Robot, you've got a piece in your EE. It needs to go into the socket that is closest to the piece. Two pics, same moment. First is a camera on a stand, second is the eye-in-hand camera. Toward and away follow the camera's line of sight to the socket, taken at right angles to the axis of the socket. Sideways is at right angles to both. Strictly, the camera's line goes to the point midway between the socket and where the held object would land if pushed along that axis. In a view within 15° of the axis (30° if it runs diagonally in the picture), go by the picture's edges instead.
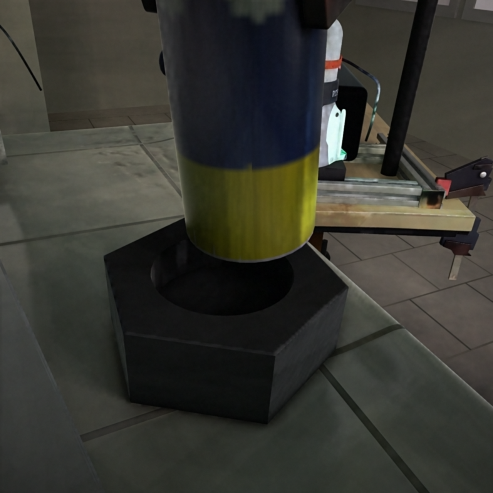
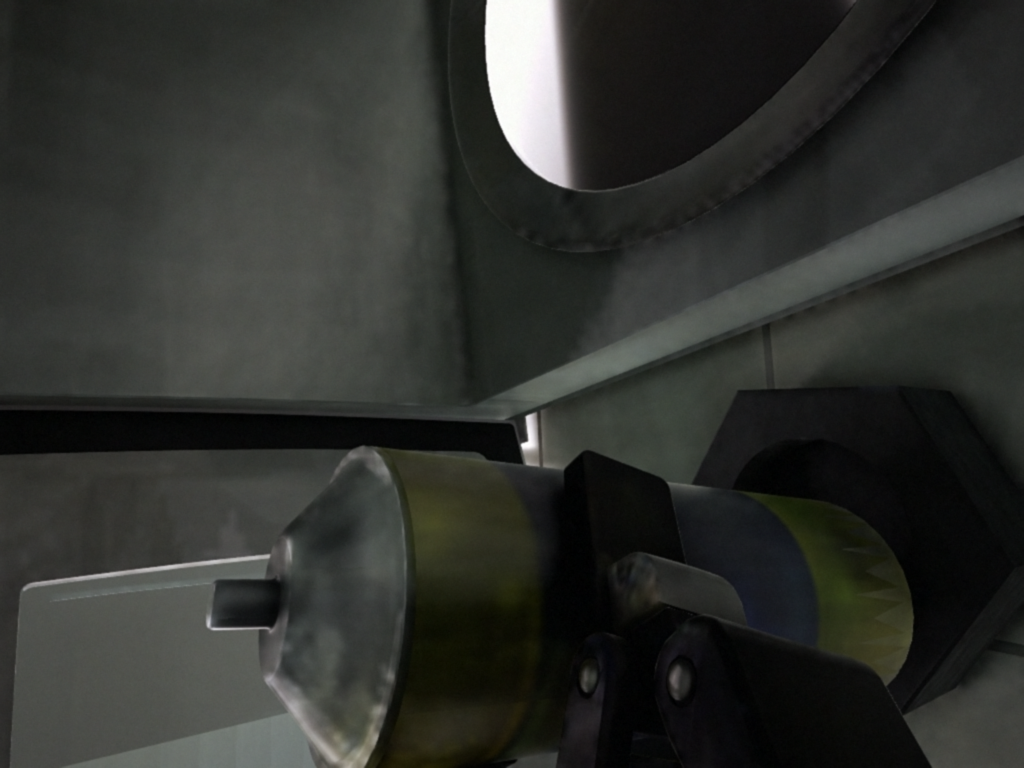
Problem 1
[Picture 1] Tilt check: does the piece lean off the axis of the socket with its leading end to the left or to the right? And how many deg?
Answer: 5.0° right
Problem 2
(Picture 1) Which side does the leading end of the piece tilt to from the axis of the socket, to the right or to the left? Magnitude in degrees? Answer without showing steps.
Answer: 5.0° right
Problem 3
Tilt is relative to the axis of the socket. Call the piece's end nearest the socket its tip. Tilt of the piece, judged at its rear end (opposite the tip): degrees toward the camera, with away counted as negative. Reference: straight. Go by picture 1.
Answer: 5.4°
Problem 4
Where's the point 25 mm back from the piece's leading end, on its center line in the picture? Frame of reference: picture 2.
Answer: [757, 597]
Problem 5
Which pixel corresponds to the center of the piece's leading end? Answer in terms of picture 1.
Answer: [250, 224]
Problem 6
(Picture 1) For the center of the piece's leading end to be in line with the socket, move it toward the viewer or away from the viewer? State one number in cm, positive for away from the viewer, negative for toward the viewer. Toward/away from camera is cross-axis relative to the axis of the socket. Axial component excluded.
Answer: -1.52
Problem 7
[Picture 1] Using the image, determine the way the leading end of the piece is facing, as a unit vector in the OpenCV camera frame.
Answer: [0.03, 0.80, 0.59]
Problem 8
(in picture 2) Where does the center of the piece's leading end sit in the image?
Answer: [811, 597]
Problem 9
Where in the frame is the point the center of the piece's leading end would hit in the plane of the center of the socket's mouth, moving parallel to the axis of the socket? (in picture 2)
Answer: [838, 590]
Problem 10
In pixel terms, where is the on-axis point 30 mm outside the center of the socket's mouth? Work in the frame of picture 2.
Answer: [752, 541]
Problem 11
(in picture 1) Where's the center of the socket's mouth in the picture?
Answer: [223, 269]
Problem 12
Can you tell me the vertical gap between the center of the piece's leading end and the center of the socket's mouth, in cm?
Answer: 1.52
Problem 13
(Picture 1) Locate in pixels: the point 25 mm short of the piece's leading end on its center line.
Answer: [248, 174]
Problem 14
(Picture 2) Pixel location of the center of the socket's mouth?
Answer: [808, 533]
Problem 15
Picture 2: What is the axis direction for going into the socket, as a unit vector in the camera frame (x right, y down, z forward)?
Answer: [0.82, 0.05, 0.57]
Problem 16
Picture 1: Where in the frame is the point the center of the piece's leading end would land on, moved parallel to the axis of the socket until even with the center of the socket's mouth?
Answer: [248, 252]
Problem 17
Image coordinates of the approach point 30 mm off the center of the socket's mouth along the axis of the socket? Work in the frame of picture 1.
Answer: [225, 208]
